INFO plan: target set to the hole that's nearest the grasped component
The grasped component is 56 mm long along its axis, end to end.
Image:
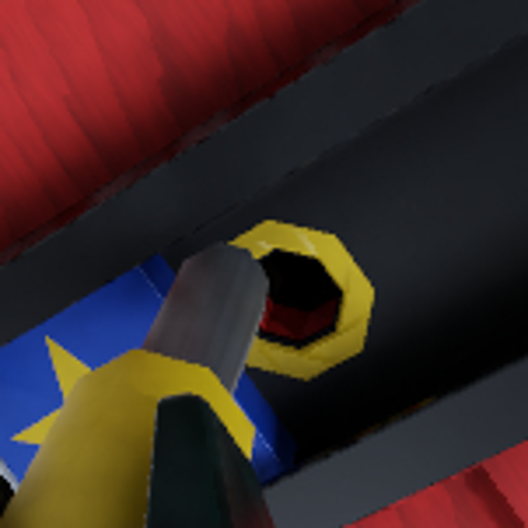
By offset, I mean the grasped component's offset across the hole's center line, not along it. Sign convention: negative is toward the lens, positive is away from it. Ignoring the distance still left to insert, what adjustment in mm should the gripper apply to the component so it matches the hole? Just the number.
5.3

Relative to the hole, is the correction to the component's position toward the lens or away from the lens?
Away from the lens

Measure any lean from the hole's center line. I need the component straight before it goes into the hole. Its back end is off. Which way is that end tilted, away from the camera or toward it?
Away from the camera.

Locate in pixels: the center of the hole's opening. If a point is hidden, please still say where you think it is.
(287, 300)

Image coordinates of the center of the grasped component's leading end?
(229, 273)

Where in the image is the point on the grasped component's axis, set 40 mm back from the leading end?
(131, 499)

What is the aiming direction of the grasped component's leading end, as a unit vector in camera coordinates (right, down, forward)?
[0.36, -0.34, 0.87]

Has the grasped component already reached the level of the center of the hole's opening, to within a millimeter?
no

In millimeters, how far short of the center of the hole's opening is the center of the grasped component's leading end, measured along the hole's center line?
11.2 mm

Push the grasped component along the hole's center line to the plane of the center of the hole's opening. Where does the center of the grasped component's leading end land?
(247, 236)
